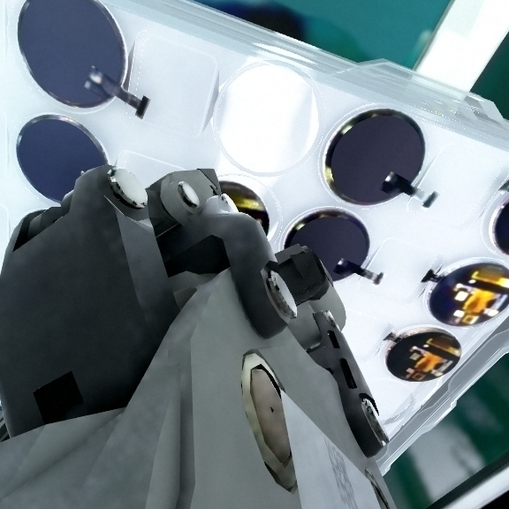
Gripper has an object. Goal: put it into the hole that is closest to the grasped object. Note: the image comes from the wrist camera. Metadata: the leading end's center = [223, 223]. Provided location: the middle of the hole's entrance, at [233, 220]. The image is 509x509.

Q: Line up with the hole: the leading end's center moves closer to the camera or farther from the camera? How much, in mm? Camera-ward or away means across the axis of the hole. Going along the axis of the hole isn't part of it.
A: farther, 0.1 mm

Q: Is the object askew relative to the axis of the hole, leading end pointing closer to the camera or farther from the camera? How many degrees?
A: farther, 1°

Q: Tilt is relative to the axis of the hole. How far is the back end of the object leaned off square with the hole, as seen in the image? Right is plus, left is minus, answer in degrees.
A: 3°

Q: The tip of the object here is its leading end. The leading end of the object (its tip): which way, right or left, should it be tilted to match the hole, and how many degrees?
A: Right, 3°
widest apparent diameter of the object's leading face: 92 px
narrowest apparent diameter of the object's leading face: 83 px
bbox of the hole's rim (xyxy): [187, 174, 280, 260]
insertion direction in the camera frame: [0.05, -0.38, 0.93]
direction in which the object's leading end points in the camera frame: [-0.01, -0.37, 0.93]
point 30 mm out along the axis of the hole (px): [228, 250]
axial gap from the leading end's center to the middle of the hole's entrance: 5.7 mm
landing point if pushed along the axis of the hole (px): [224, 218]
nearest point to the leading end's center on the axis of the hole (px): [233, 225]
